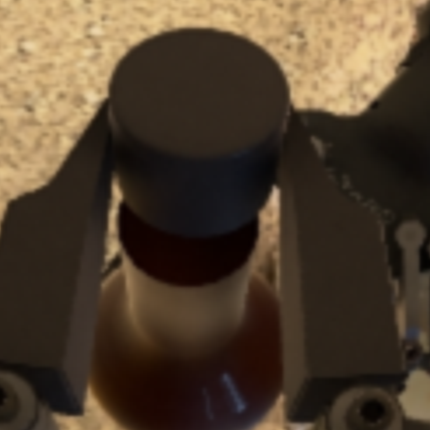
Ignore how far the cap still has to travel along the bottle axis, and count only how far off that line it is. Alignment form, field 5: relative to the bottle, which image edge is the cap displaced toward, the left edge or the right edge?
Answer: Right edge

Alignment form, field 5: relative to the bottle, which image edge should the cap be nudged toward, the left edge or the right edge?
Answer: Left edge

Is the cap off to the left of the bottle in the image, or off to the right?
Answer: It's off to the right.

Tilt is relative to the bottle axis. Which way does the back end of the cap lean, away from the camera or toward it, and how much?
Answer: Away from the camera, 9 degrees.

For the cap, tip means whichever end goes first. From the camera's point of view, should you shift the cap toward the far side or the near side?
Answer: The near side
